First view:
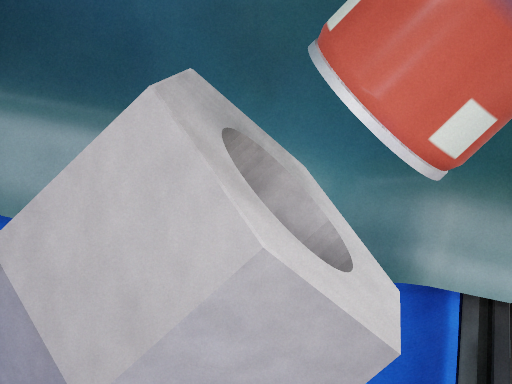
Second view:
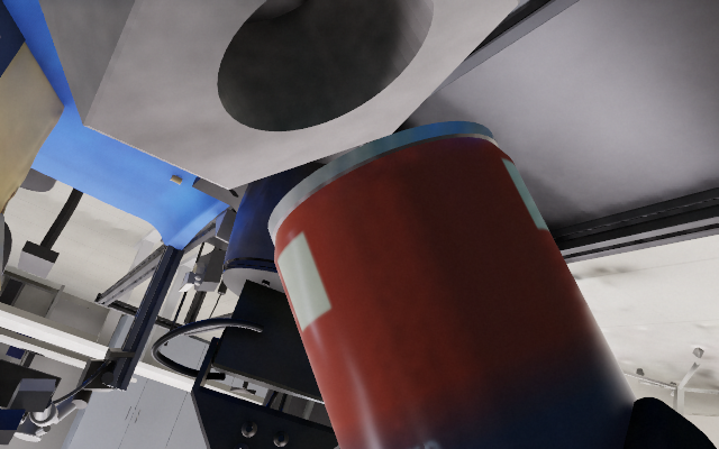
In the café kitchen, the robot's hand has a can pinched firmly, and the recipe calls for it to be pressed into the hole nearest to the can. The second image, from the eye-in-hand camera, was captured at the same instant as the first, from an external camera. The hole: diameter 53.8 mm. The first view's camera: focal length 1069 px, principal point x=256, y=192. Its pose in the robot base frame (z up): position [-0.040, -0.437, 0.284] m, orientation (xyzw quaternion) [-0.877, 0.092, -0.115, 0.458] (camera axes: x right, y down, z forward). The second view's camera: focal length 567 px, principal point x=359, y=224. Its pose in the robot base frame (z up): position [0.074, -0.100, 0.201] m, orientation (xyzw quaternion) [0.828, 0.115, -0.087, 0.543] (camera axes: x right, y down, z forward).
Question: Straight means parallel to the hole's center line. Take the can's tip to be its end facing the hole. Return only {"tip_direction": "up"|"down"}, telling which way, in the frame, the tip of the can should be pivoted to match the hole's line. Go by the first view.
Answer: {"tip_direction": "up"}
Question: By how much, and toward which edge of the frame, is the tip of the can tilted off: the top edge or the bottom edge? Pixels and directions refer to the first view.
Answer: 2.2° toward the bottom edge
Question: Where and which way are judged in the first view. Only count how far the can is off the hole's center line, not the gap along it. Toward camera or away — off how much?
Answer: 3.5 mm toward the camera.
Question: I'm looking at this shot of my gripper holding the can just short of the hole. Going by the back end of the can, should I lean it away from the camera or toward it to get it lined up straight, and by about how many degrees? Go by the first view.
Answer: Away from the camera, 4.0°
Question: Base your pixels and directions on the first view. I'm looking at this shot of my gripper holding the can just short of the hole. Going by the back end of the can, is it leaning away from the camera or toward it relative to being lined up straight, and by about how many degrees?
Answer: Toward the camera, 4.0°
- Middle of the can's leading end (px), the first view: x=375, y=111
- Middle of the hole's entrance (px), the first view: x=288, y=198
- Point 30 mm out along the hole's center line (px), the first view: x=367, y=127
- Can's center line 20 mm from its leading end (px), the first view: x=428, y=59
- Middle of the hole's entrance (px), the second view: x=330, y=58
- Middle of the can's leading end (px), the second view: x=382, y=191
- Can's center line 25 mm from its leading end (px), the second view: x=429, y=300
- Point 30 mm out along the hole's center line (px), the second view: x=388, y=164
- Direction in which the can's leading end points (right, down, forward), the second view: [-0.36, -0.88, 0.30]
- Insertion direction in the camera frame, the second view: [-0.43, -0.85, 0.31]
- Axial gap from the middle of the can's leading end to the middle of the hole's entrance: 34.6 mm
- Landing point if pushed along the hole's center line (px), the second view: x=315, y=67
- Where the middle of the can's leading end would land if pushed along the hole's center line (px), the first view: x=282, y=195
